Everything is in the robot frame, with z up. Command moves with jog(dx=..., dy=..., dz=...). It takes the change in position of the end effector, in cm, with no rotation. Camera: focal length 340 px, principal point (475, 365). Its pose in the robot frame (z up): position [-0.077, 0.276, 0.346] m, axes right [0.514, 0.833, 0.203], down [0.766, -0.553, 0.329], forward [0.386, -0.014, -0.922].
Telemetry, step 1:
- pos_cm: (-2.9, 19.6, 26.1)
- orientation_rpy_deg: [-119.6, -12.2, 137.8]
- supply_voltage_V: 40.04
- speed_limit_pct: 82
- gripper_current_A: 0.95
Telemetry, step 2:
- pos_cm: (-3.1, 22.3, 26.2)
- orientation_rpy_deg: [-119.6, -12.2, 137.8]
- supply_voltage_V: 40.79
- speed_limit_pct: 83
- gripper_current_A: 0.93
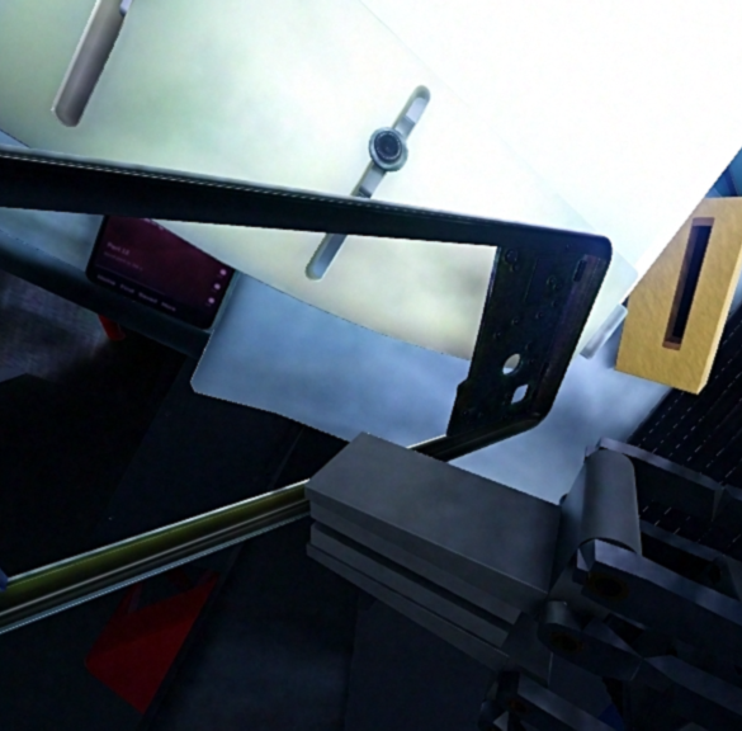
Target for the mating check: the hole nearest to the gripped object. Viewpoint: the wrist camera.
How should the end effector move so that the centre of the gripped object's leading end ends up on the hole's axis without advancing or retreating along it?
jog(dx=-0.4, dy=0.0, dz=-0.3)
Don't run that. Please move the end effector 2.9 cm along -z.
jog(dx=0.0, dy=0.0, dz=-2.9)
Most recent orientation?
[-119.6, -12.2, 137.8]
